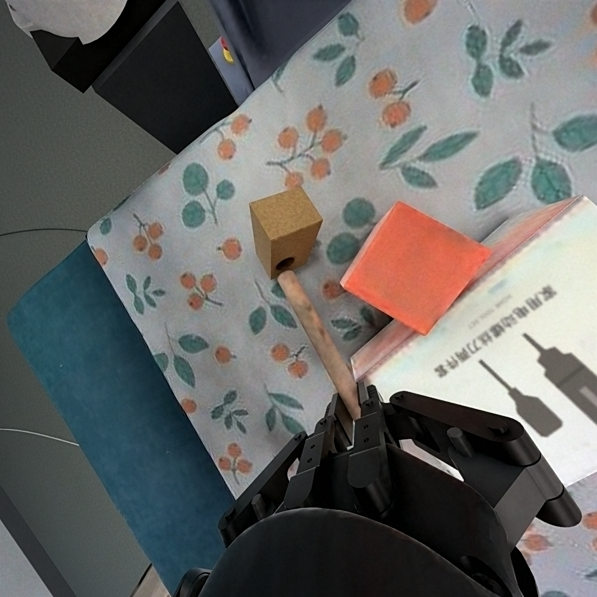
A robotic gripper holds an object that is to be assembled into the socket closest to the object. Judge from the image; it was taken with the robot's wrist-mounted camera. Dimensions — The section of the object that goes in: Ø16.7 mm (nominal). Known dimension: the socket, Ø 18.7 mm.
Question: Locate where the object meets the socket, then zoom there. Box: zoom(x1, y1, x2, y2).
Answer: zoom(240, 240, 360, 360)
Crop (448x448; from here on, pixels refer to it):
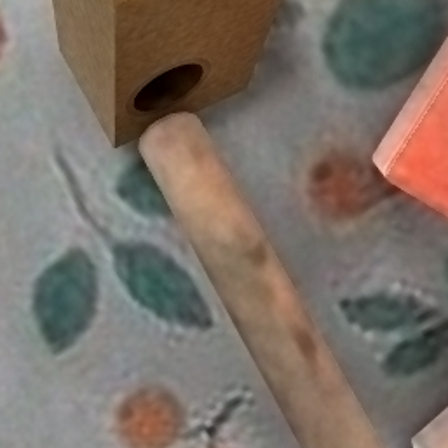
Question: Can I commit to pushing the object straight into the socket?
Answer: No. Tilt the object's rear end 3° toward the viewer, pivoting on its leading end. Shift the object 5 mm to the right and 8 mm toward the viewer. Then push it straight in.
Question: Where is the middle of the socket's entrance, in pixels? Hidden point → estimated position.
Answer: [168, 88]
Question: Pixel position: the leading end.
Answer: [161, 121]
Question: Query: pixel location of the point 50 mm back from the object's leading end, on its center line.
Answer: [260, 299]
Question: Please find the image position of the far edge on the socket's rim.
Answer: [175, 100]
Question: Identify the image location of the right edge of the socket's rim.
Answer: [203, 68]
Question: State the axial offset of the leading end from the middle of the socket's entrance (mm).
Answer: 3 mm
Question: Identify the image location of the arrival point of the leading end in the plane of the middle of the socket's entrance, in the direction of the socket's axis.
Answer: [155, 110]
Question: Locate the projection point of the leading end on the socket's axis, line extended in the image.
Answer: [175, 99]
